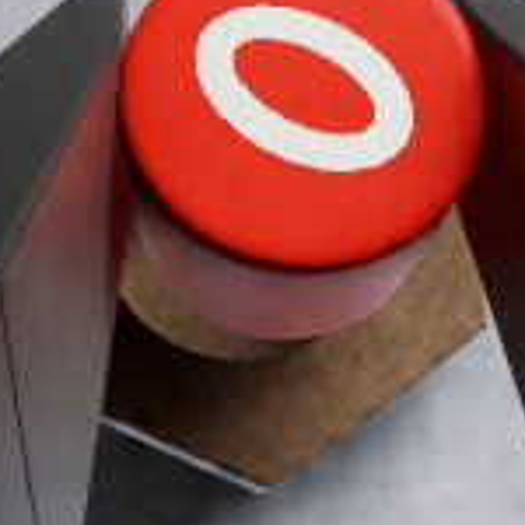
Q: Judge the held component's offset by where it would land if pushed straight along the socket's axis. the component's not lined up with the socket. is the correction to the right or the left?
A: to the left

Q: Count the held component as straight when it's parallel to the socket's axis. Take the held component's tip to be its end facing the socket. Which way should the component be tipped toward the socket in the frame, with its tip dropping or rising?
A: rising
